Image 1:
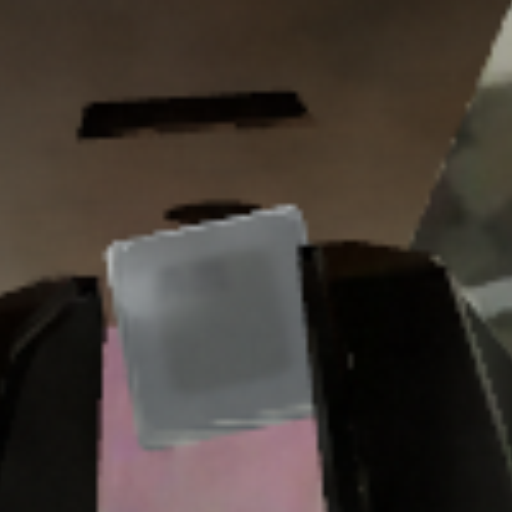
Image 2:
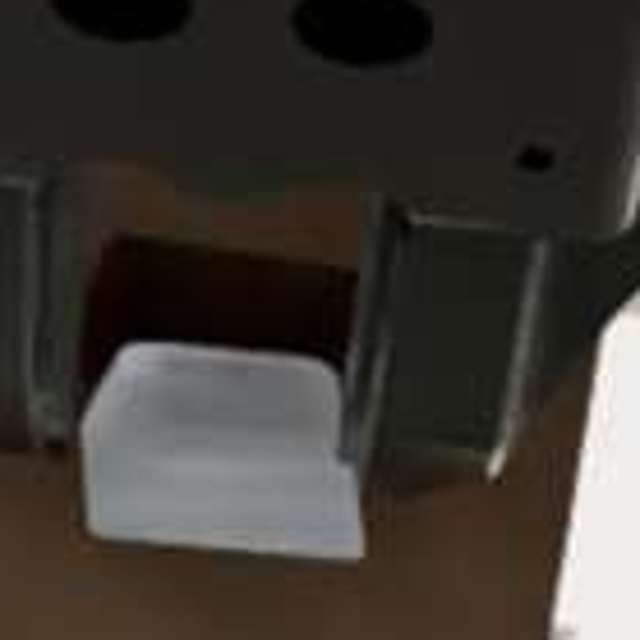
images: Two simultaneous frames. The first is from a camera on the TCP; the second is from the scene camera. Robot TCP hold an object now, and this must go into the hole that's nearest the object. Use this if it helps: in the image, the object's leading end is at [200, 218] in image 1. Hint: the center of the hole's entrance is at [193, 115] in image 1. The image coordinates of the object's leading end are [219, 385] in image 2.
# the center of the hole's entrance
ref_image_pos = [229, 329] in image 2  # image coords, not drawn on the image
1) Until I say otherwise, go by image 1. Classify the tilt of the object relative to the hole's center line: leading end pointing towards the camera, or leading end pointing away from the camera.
towards
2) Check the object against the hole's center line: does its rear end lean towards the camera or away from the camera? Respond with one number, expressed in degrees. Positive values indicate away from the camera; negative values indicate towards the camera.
3
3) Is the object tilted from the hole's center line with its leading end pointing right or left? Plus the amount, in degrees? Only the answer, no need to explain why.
left, 9 degrees
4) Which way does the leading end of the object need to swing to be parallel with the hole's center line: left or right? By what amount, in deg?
right, 9 degrees
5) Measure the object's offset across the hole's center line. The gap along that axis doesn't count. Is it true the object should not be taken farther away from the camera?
Yes
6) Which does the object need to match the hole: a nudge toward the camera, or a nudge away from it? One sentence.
It needs a nudge toward the camera.
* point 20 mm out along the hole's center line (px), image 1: [205, 372]
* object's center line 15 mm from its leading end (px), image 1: [239, 415]
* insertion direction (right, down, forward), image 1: [-0.05, -0.91, 0.41]
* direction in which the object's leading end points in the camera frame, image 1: [-0.20, -0.92, 0.34]
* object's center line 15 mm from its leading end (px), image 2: [234, 494]
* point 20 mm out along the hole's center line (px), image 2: [202, 444]
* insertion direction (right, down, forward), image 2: [0.03, -0.37, 0.93]
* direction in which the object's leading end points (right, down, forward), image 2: [-0.11, -0.45, 0.89]
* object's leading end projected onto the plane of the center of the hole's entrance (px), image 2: [229, 339]
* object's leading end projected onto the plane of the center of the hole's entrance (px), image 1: [195, 117]
